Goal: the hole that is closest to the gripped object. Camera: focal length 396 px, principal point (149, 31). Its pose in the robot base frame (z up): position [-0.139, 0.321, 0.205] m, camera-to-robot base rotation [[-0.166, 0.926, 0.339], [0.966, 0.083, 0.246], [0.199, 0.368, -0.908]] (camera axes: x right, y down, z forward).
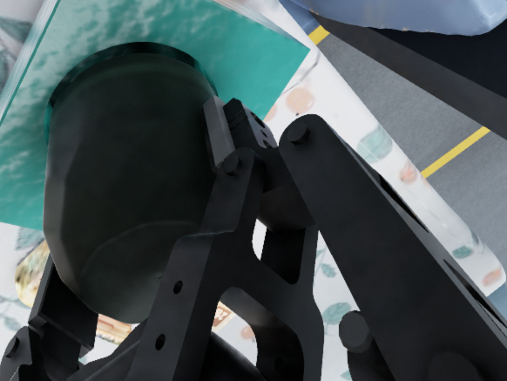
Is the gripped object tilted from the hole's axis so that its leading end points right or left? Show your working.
Leading end at (137, 128)
50 mm back along its center line: (152, 224)
If it were straight, that would be at (163, 217)
The difference has a component of 13.0 px left
At about 3.01 px/mm, that's 13.0 / 3.01 = 4.3 mm
Its tail end leans asin(4.3 / 50) = 5° that way, so its leading end points right
So: right
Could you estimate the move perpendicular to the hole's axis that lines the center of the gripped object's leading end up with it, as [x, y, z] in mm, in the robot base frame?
[0.4, -0.2, 0.0]
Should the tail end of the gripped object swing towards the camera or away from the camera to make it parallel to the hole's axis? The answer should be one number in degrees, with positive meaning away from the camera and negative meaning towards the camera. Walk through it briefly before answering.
Leading end at (137, 128)
50 mm back along its center line: (152, 224)
If it were straight, that would be at (163, 217)
The difference has a component of 4.3 px away from the camera
At about 2.16 px/mm, that's 4.3 / 2.16 = 2.0 mm
Its tail end leans asin(2.0 / 50) = 2° that way, so its leading end points towards the camera
So: -2
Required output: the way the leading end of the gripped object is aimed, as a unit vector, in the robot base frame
[-0.07, 0.06, -1.00]
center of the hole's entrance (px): (135, 123)
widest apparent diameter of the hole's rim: 179 px
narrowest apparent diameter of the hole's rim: 147 px
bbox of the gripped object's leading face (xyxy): [49, 52, 220, 191]
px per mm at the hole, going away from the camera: 1.8
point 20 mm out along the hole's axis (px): (143, 151)
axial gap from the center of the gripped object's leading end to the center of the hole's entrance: 4.6 mm
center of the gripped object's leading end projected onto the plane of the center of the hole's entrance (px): (135, 122)
